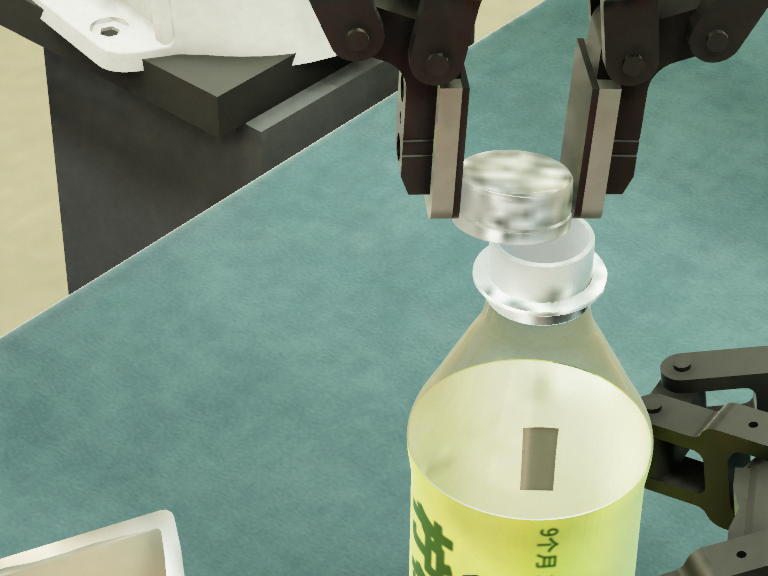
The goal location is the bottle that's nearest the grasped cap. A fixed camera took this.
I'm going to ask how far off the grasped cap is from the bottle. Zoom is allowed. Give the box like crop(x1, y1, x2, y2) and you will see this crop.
crop(390, 40, 660, 310)
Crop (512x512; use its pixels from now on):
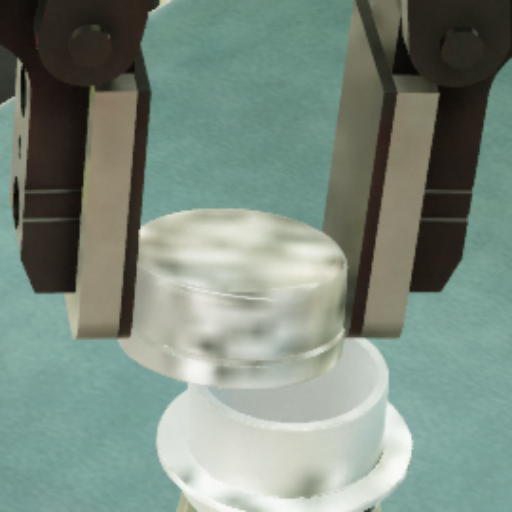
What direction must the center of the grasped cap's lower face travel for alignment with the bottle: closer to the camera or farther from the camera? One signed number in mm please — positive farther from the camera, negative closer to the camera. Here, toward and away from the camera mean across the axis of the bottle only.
1.3
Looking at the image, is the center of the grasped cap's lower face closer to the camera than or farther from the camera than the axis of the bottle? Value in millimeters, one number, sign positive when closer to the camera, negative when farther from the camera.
1.3
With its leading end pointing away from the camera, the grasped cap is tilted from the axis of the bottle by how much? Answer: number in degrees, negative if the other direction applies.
-10.2
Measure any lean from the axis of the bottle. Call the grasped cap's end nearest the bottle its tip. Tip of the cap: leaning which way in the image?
Left
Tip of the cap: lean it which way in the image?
Right
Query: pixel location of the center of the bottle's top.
(288, 369)
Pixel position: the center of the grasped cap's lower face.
(229, 341)
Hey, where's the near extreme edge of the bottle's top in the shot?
(286, 428)
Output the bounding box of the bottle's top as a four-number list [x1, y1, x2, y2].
[189, 312, 388, 428]
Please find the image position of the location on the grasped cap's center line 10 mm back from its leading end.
(235, 266)
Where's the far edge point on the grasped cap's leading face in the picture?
(231, 294)
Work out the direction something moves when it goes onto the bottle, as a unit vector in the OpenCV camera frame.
[0.00, 0.80, 0.60]
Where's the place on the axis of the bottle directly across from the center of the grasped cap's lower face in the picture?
(290, 337)
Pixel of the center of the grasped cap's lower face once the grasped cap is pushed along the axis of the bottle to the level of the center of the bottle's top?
(228, 372)
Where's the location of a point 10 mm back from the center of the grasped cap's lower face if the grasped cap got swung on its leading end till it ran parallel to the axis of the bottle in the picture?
(232, 273)
